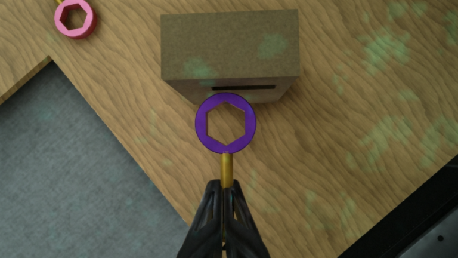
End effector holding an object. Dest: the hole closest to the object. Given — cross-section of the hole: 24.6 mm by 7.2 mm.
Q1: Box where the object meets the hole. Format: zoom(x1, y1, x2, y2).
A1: zoom(100, 30, 310, 240)
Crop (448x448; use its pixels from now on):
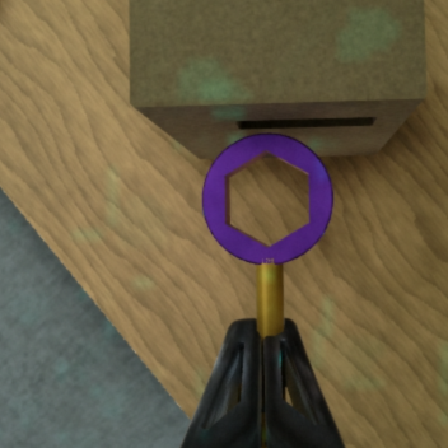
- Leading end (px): (267, 134)
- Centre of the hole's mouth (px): (305, 123)
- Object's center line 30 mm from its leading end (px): (269, 312)
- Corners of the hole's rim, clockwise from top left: (234, 121), (377, 116), (372, 125), (239, 129)
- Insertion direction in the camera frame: [-0.02, -1.00, 0.05]
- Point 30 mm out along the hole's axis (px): (309, 291)
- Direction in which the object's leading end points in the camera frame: [-0.01, -1.00, 0.02]
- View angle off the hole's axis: 78°
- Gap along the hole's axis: 2.9 mm
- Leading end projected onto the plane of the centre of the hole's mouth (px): (267, 117)
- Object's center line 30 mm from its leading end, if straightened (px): (270, 312)
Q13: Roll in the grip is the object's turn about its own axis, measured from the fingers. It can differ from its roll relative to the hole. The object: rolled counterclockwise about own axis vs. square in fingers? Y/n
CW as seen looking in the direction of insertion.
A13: Yes
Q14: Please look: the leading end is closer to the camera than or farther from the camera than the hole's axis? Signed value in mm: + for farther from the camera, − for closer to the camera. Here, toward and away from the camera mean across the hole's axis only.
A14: -5.2
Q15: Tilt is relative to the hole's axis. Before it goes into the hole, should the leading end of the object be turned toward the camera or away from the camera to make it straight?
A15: away
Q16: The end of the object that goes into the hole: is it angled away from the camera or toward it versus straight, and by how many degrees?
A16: Toward the camera, 2°
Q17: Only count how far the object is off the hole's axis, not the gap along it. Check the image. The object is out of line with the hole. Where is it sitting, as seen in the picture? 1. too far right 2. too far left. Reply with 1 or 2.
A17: 2
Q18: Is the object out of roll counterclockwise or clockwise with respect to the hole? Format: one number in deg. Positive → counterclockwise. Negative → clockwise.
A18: +3
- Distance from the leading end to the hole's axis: 8.4 mm
